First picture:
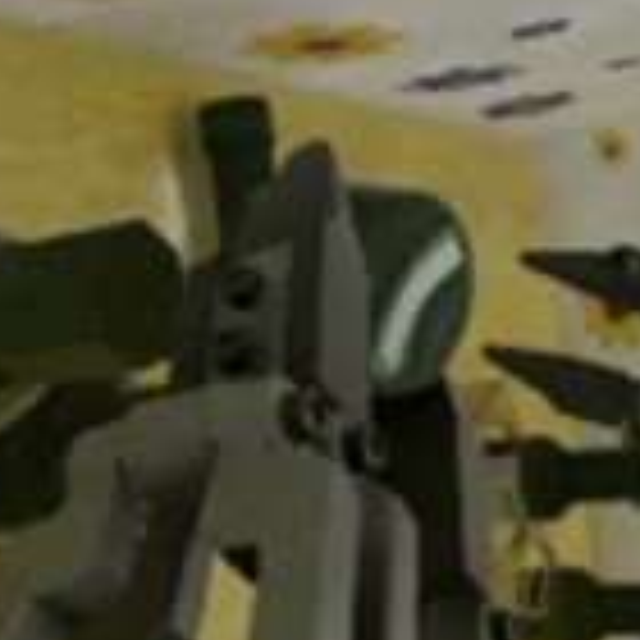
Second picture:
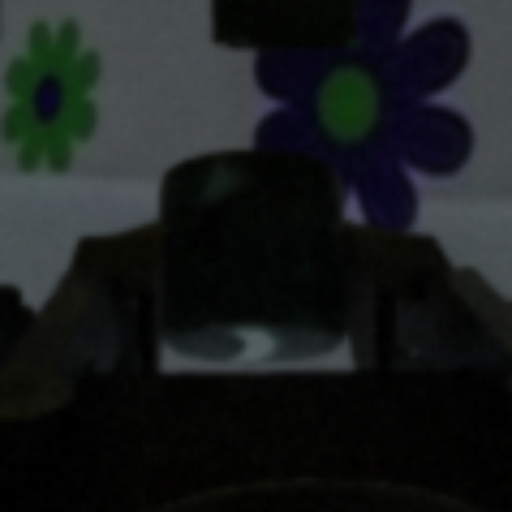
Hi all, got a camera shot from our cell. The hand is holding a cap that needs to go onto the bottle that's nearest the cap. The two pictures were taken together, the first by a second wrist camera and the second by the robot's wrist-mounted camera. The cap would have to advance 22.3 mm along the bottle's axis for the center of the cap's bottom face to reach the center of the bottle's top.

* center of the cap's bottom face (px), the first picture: x=282, y=270
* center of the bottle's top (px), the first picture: x=141, y=292
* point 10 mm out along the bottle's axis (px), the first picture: x=189, y=284
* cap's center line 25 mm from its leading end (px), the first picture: x=400, y=291
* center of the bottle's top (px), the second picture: x=286, y=44
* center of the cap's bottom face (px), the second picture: x=250, y=175
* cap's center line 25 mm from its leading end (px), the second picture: x=254, y=322
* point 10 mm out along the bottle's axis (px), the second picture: x=288, y=102
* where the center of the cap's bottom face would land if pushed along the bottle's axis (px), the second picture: x=247, y=47
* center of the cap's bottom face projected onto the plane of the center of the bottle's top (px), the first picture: x=175, y=288
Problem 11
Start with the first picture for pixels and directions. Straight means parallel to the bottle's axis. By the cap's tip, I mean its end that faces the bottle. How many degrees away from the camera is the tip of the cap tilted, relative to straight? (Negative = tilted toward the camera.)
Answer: 15°
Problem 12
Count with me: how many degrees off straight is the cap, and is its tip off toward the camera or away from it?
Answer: 15 degrees, away from the camera.
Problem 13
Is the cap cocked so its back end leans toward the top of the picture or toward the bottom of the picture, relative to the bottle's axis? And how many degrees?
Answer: down, 14 deg
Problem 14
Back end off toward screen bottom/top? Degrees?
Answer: Toward screen bottom, 14°
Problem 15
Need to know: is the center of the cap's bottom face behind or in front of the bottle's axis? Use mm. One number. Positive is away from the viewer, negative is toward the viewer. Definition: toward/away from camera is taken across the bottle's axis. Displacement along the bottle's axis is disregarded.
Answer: 9.2
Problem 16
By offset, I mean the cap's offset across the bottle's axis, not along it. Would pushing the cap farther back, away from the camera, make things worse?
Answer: Yes
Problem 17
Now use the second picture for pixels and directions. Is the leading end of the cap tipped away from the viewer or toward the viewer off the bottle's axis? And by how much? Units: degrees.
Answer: away, 20 deg
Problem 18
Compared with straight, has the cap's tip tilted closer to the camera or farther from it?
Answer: Farther from the camera.
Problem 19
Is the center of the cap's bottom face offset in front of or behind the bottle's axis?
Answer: behind
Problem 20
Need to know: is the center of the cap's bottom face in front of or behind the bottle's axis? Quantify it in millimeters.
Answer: behind, 6.1 mm
